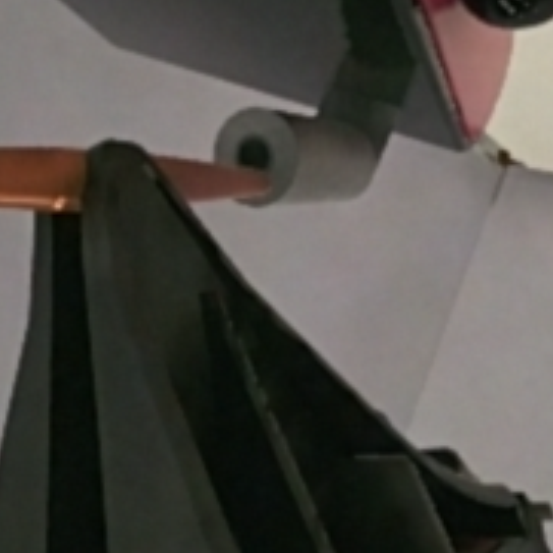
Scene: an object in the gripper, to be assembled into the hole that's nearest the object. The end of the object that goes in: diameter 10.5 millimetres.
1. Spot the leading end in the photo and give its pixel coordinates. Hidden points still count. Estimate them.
[263, 183]
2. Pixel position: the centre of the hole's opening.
[253, 156]
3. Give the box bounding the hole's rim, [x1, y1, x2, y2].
[236, 136, 270, 176]
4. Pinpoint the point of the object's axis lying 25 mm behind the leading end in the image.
[212, 181]
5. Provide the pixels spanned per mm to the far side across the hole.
3.0
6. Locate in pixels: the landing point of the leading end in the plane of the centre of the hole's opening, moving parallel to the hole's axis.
[265, 182]
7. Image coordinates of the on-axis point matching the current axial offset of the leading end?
[251, 156]
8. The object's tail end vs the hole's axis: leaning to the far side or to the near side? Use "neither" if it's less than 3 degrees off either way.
neither
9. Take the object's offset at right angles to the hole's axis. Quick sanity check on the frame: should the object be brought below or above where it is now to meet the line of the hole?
Above
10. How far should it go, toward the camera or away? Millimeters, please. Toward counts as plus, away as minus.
-4.0 mm
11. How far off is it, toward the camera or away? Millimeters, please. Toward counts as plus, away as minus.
+4.0 mm
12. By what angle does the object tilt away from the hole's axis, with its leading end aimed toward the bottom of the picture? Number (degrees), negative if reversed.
1
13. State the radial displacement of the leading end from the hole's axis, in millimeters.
8.4
